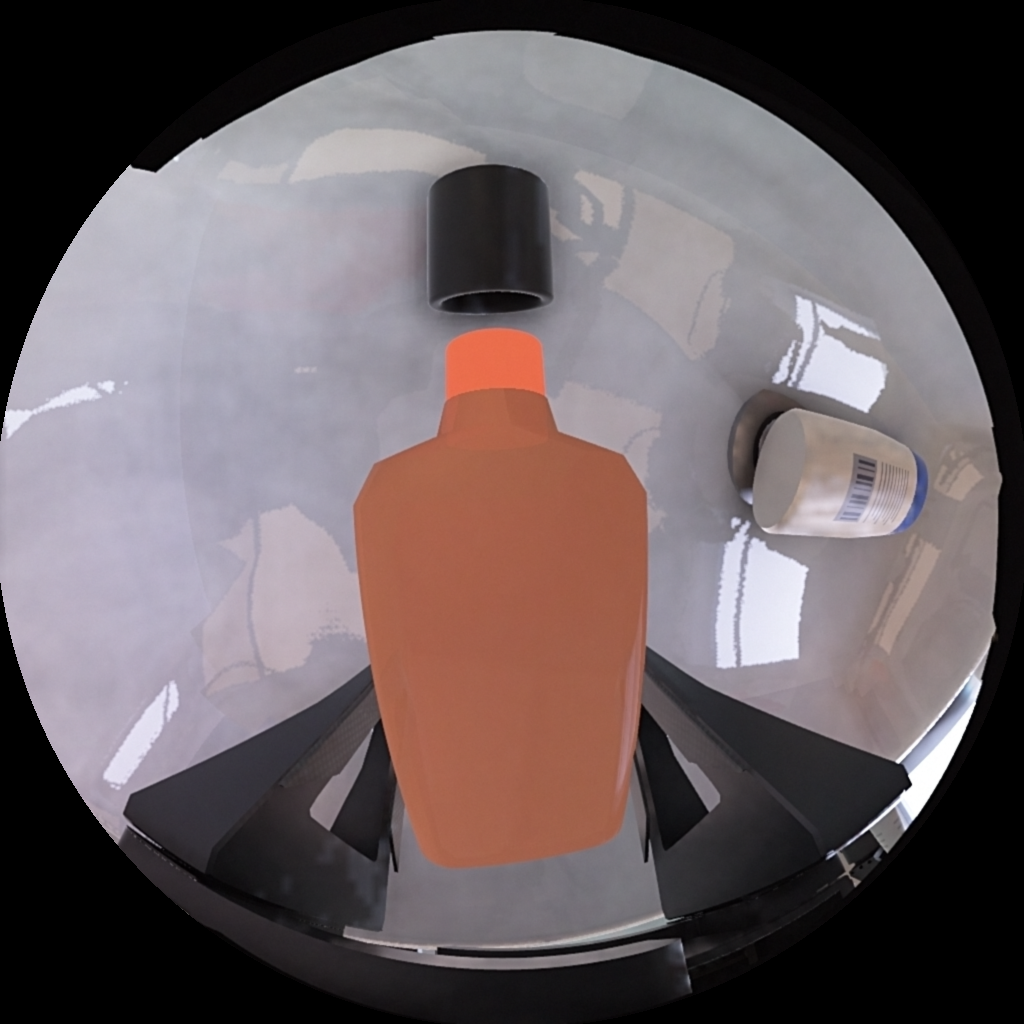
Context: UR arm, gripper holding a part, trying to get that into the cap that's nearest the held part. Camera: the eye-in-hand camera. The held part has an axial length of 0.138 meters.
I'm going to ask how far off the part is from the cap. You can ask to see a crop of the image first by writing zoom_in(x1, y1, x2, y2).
zoom_in(270, 190, 760, 680)
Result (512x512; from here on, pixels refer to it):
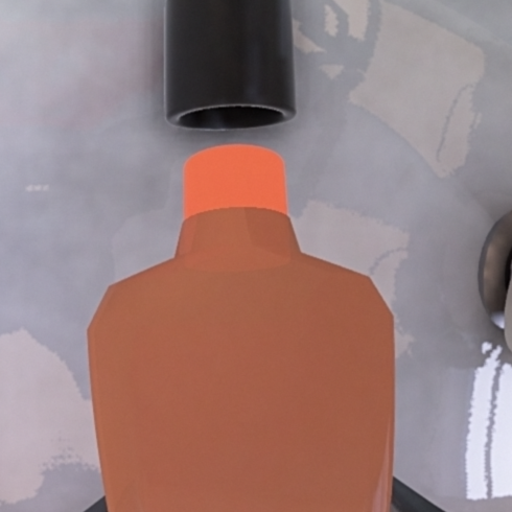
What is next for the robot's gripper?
Tilt the part's tail end 20° farther from the camera, pivoting on its leading end. Move the part 2.2 mm farther from the camera. Then push it straight in.
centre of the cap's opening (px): (231, 119)
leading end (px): (234, 167)
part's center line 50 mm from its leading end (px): (243, 387)
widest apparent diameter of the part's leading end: 100 px
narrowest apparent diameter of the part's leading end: 41 px
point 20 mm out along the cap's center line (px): (234, 200)
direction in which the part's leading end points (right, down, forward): [-0.05, -1.00, -0.02]
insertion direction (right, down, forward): [-0.03, -0.93, -0.36]
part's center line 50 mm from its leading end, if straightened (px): (242, 365)
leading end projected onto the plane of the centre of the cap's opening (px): (232, 117)
